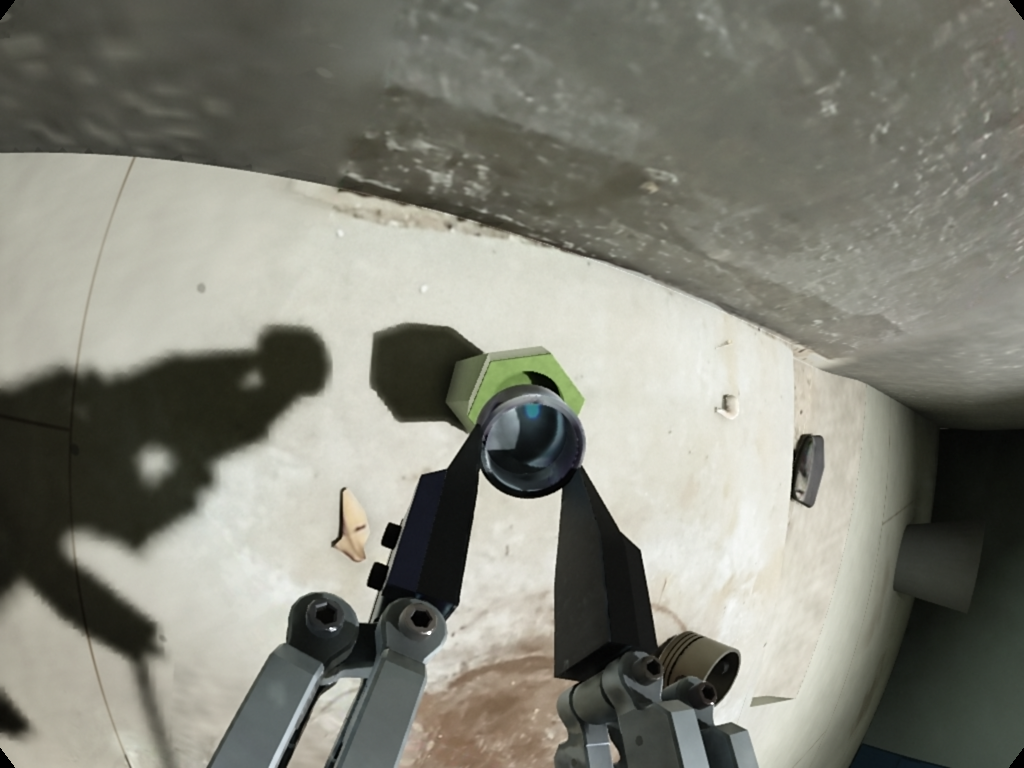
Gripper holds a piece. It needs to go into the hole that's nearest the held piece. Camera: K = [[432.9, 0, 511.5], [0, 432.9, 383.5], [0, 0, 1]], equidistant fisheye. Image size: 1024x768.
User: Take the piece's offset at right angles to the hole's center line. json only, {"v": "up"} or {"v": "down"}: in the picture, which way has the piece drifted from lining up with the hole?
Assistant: {"v": "up"}

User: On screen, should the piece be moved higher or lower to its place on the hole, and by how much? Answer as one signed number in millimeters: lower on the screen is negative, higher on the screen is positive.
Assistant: -3.8 mm

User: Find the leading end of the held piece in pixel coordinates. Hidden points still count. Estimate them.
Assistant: x=524, y=432

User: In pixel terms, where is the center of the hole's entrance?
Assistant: x=527, y=408

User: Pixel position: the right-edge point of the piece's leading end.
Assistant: x=572, y=430

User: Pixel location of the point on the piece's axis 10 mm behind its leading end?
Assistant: x=528, y=442

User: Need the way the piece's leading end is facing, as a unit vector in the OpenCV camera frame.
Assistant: [-0.10, -0.18, 0.98]

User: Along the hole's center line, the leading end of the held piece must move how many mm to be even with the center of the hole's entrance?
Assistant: 43.6 mm

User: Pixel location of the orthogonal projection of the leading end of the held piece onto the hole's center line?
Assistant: x=541, y=443

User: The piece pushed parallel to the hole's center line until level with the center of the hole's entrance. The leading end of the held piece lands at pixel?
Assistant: x=513, y=399

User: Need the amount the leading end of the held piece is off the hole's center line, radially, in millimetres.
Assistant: 6.6
